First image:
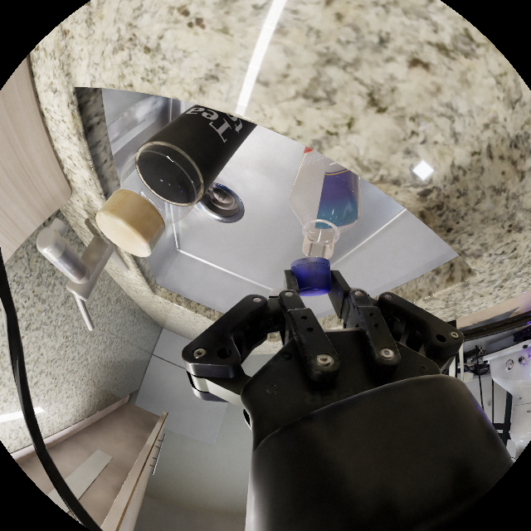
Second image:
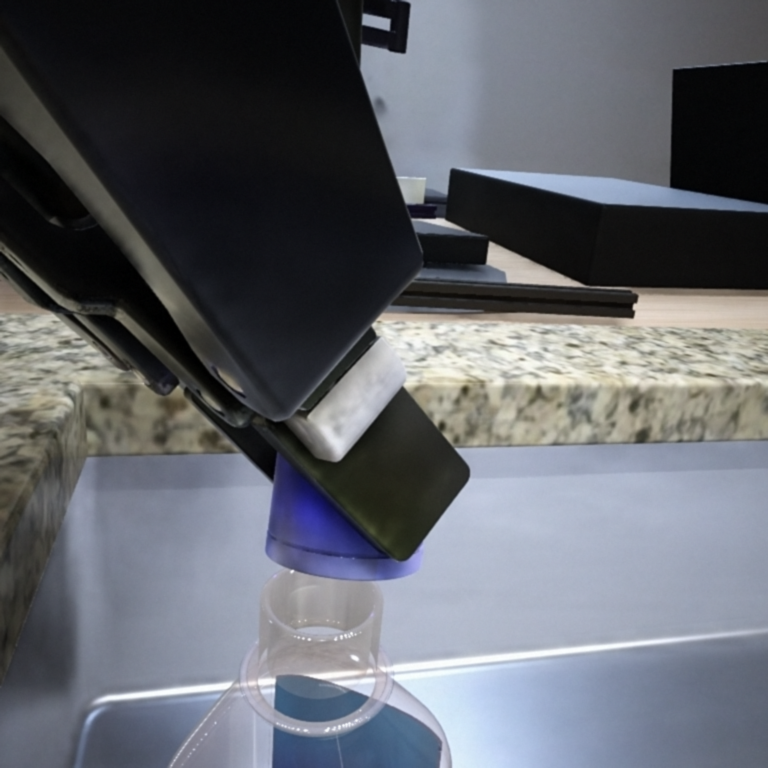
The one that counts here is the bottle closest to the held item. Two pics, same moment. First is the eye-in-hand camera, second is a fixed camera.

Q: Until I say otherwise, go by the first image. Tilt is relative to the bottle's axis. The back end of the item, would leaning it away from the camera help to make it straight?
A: No

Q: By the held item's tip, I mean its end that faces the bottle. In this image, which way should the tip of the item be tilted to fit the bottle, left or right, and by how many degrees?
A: Right, 15 degrees

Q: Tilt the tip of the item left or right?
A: Right

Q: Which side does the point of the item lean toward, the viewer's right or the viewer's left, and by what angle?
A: The viewer's left, 15°

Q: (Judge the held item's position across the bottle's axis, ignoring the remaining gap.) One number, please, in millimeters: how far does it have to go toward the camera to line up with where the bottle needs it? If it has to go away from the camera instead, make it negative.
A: +1.9 mm

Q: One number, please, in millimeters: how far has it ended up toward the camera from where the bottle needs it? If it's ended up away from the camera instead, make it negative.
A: -1.9 mm

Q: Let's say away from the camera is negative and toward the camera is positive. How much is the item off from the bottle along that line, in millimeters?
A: -1.9 mm

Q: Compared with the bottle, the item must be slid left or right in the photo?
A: Right

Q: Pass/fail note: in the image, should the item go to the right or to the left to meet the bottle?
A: To the right
